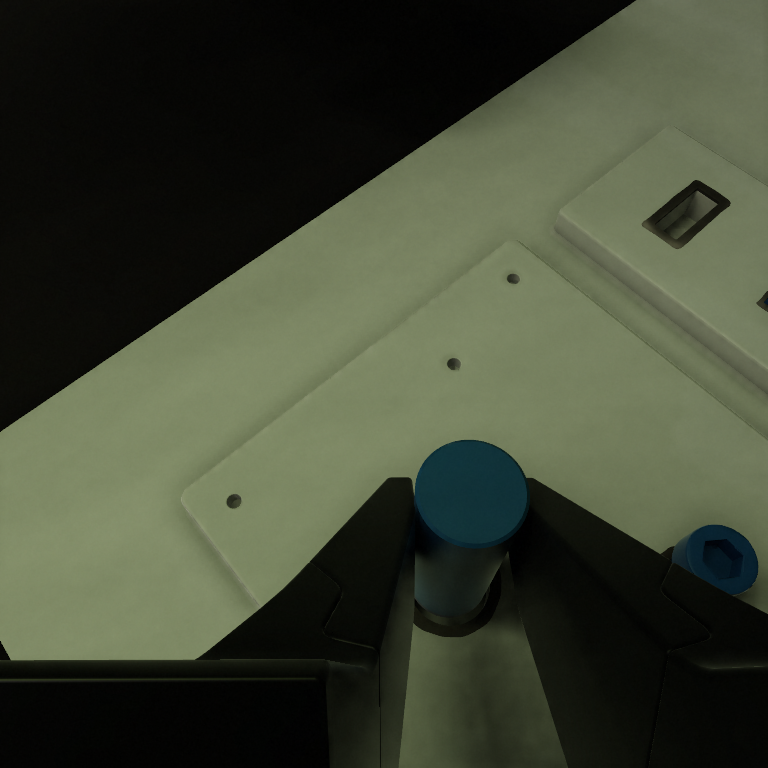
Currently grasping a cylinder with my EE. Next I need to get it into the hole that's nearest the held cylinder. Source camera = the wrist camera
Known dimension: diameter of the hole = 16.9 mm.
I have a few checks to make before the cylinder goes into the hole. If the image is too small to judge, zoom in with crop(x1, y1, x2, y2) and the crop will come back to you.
crop(330, 450, 550, 670)
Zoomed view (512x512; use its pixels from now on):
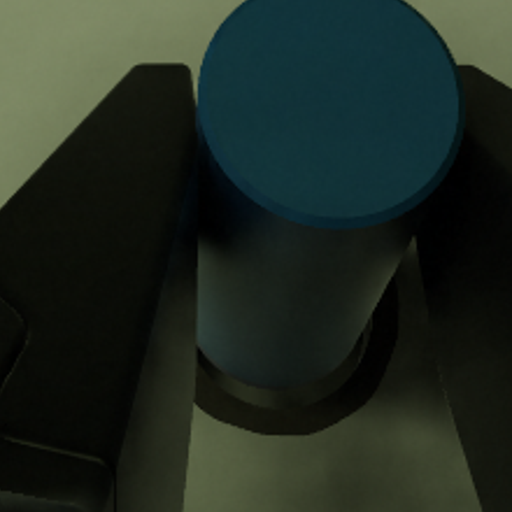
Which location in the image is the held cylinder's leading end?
[273, 295]
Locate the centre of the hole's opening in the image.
[277, 308]
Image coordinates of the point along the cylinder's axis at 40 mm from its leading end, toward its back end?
[317, 144]
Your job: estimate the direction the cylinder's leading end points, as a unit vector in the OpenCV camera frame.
[0.01, 0.50, 0.86]
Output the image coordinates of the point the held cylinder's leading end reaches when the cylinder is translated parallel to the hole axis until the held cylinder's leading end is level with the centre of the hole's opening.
[270, 305]
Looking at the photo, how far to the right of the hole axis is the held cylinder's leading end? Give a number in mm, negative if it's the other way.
-1
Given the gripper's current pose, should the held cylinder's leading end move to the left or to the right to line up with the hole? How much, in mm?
right, 1 mm
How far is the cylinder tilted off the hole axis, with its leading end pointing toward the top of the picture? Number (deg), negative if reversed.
-3
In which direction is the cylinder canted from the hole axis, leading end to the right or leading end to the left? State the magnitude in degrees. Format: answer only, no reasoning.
left, 1°
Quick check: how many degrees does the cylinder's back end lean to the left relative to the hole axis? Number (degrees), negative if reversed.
-1
